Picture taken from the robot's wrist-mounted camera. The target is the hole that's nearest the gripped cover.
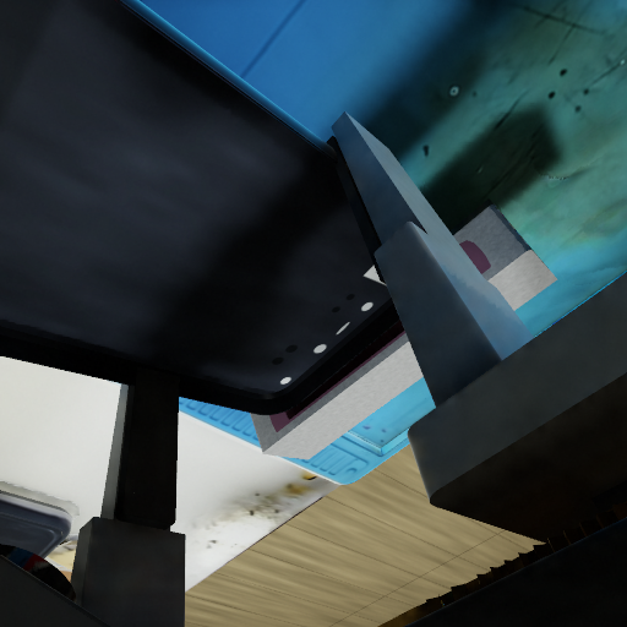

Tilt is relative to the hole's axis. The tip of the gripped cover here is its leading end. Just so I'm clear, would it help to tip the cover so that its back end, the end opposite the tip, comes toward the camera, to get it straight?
Yes
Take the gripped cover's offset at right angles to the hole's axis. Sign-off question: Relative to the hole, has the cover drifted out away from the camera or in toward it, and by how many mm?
In toward the camera, 13 mm
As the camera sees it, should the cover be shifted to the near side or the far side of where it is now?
the far side
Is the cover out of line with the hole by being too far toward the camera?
Yes
